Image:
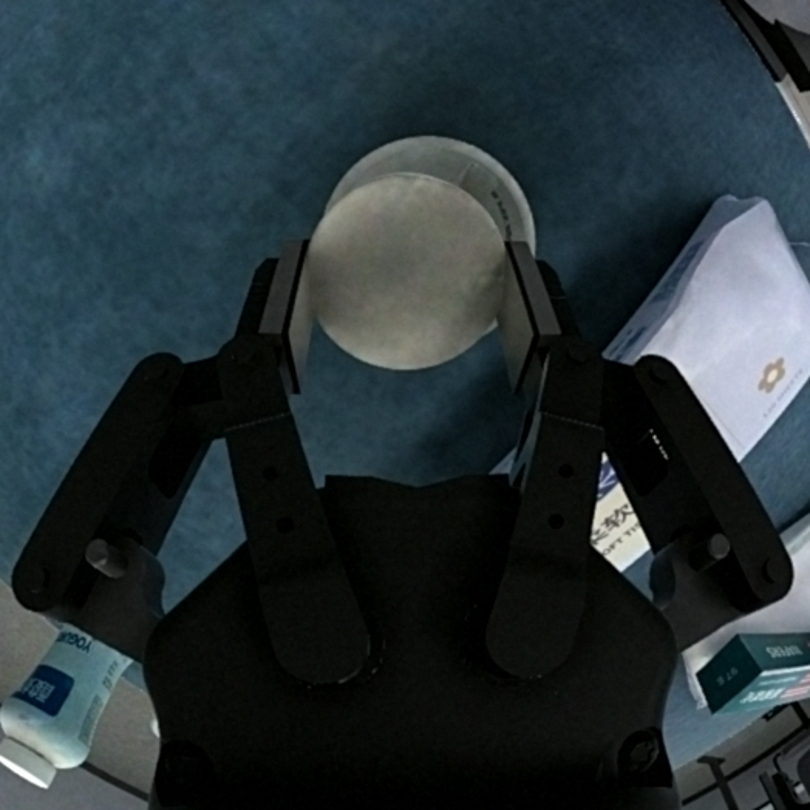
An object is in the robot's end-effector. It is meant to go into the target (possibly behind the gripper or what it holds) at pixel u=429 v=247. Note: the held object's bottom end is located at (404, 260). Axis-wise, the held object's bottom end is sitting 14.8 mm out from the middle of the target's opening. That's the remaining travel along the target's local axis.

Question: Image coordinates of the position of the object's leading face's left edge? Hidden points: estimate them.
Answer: (316, 260)

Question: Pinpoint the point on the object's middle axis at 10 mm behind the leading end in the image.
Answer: (405, 269)

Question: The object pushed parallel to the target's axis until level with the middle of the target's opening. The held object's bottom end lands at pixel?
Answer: (403, 253)

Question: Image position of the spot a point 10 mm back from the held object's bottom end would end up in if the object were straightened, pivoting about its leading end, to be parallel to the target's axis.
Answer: (405, 265)

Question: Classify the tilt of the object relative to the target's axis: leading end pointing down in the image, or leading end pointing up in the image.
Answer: Up

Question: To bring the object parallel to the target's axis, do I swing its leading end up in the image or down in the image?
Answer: Down

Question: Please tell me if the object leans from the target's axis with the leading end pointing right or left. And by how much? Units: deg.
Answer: 0.7° left

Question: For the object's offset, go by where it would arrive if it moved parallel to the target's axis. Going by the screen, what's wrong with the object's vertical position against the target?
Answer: It's low

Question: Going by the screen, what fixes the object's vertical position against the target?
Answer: Bring it higher
